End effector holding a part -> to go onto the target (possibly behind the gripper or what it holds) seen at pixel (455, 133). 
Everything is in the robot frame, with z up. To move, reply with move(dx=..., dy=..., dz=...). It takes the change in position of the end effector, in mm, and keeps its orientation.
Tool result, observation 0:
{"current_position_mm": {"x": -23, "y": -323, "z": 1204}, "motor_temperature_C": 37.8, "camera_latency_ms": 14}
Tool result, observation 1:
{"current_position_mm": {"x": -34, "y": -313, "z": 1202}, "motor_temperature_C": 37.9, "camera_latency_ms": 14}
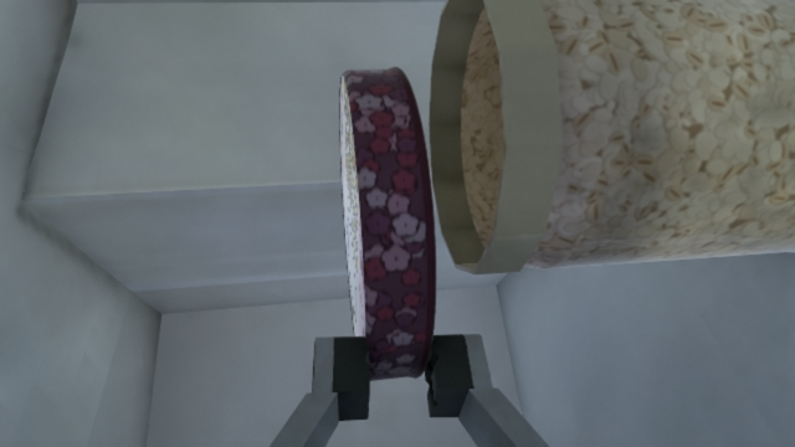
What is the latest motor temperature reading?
37.9 C
